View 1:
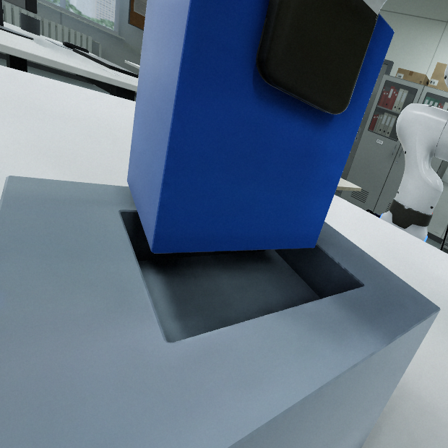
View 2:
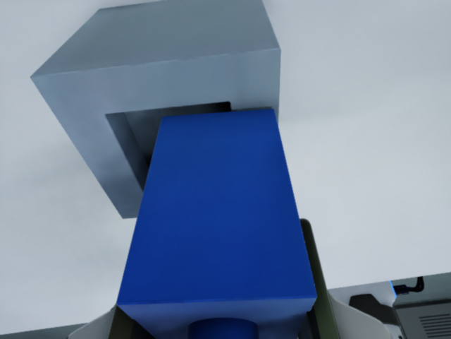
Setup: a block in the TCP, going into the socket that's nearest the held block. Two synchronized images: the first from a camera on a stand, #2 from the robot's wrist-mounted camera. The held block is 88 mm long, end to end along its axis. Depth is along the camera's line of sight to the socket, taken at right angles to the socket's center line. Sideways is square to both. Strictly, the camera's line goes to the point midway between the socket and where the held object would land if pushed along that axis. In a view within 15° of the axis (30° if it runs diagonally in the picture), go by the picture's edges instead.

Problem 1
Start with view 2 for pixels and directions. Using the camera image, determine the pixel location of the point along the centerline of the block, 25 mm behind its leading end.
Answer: x=222, y=197
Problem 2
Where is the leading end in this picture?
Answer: x=222, y=153
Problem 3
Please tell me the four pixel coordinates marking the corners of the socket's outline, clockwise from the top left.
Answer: x=103, y=114, x=230, y=101, x=239, y=187, x=144, y=194
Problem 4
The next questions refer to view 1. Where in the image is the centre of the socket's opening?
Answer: x=252, y=250
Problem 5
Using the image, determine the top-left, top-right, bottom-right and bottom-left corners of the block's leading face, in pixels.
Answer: x=126, y=181, x=261, y=198, x=315, y=248, x=151, y=254
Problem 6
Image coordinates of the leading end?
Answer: x=226, y=216
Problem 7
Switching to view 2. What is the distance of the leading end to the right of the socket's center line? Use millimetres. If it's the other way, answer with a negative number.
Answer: 19
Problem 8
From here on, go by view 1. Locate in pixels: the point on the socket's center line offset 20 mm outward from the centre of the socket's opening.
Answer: x=268, y=188
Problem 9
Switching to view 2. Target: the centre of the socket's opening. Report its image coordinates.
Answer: x=180, y=155
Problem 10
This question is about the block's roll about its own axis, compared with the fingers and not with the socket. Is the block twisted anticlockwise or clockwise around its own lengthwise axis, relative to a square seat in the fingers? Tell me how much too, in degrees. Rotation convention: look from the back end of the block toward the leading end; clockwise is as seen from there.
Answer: 1° clockwise
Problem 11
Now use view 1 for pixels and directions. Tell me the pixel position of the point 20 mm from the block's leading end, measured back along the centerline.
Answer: x=240, y=159
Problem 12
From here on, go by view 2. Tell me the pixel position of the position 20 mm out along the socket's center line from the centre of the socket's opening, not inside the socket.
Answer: x=175, y=188
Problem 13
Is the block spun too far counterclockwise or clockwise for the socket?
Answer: Clockwise
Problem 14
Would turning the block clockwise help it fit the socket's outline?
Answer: No.
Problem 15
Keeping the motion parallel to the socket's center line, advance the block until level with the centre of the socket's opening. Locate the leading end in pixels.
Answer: x=222, y=150
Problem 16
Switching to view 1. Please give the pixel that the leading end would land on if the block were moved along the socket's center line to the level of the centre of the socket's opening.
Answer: x=225, y=221
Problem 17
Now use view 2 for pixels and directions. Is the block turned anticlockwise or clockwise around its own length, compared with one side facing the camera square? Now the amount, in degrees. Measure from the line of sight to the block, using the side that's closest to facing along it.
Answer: 5° anticlockwise
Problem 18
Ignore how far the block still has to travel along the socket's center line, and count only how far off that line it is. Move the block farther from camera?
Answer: Yes
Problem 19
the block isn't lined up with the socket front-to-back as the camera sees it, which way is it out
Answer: forward, toward the camera
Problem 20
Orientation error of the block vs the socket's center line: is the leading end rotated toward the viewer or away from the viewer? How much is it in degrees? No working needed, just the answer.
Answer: 1° toward
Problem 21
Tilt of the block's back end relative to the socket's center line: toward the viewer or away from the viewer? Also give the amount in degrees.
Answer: 1° away
